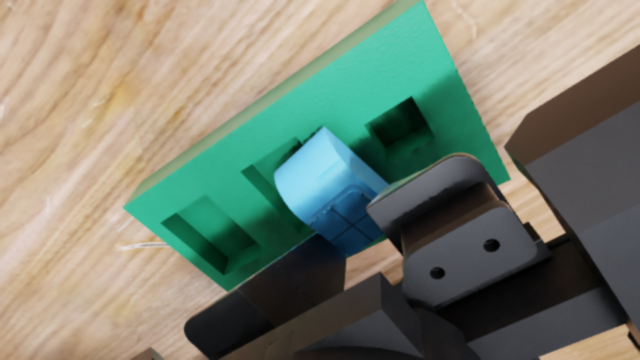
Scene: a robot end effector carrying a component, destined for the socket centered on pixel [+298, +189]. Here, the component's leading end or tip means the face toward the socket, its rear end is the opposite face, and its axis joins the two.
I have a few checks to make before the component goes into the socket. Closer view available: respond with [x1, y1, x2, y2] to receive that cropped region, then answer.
[130, 0, 460, 330]
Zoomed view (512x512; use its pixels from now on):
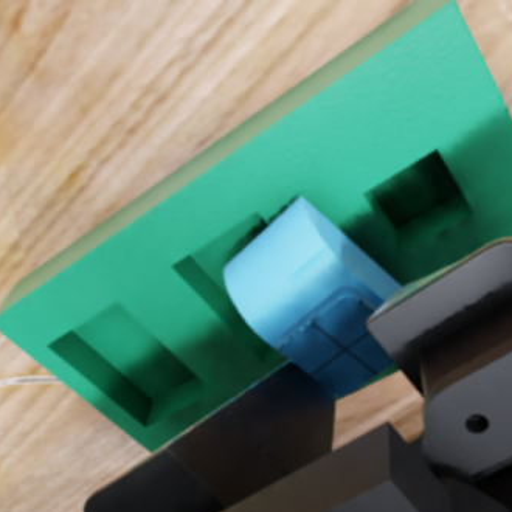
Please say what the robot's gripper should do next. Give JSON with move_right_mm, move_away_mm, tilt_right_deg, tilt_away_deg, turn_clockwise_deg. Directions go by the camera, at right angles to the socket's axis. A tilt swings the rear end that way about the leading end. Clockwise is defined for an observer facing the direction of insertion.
{"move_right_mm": -18.1, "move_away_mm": 12.9, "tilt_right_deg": -1, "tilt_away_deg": 0, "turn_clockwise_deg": 11}
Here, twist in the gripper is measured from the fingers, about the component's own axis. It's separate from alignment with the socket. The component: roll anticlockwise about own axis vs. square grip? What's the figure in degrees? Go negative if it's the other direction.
+6.0
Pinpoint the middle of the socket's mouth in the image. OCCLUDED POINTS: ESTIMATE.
(261, 294)
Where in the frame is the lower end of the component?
(320, 282)
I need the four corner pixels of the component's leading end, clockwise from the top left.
(223, 267), (301, 195), (413, 296), (336, 354)
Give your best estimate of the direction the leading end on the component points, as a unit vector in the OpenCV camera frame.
[-0.01, -0.55, 0.83]
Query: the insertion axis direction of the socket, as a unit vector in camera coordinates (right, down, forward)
[0.01, -0.55, 0.83]
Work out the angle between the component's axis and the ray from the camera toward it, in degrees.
34.0
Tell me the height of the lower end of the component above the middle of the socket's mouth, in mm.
11.3
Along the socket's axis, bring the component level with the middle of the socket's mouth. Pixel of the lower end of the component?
(319, 261)
